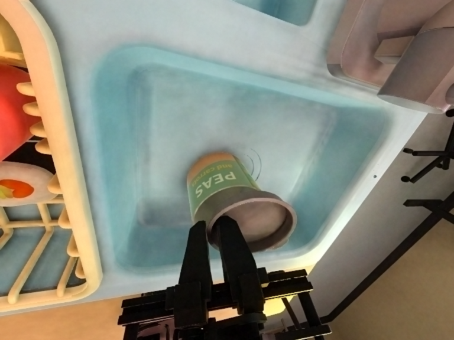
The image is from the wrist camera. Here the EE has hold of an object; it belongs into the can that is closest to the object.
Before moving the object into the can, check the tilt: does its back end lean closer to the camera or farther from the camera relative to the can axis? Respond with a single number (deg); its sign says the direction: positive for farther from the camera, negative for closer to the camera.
+1
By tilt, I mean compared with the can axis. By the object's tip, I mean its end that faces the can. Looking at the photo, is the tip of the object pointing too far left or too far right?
It's pointing too far right.
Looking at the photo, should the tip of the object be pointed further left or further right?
It should be pointed further left.
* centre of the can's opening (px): [232, 216]
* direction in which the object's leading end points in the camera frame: [-0.13, -0.58, 0.80]
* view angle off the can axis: 49°
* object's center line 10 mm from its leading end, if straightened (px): [253, 229]
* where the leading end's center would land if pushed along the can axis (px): [245, 212]
